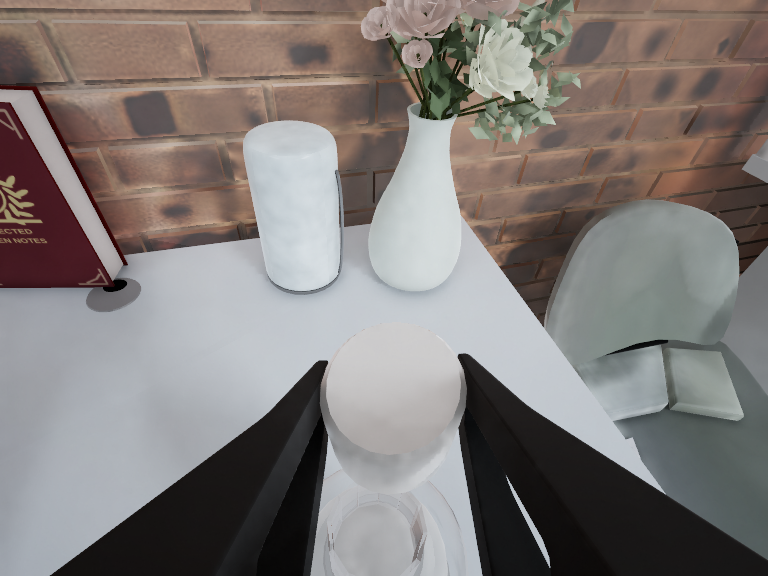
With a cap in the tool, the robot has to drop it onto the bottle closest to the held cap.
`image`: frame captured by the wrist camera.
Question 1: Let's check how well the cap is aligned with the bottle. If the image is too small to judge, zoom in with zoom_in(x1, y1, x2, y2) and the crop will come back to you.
zoom_in(280, 276, 580, 576)
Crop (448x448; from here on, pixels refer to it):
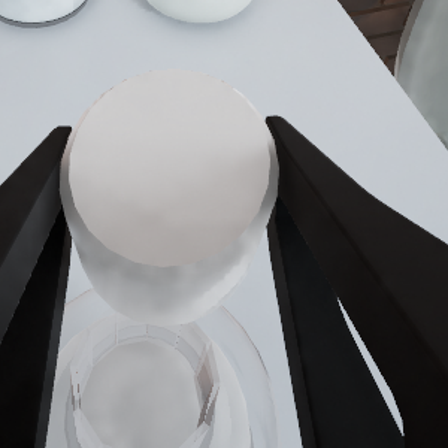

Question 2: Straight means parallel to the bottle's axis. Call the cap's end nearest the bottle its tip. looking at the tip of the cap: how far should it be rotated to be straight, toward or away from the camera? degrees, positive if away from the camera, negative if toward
-9°

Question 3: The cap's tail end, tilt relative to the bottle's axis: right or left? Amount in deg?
3° left

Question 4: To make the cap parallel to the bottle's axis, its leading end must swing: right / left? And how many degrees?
3° left

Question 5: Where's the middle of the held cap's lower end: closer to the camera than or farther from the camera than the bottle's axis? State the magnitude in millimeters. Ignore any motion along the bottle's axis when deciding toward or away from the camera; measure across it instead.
18.6 mm farther

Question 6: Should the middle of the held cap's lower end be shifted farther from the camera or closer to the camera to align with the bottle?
Closer

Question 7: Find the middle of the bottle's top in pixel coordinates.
(145, 374)

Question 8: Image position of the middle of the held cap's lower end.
(168, 221)

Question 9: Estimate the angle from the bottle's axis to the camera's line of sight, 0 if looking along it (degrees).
15

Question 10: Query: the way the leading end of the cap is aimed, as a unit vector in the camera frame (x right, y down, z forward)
[0.01, 0.61, 0.79]

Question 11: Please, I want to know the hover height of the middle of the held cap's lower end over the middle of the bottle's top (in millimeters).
32.8

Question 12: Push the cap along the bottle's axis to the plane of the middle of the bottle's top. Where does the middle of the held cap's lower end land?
(158, 287)
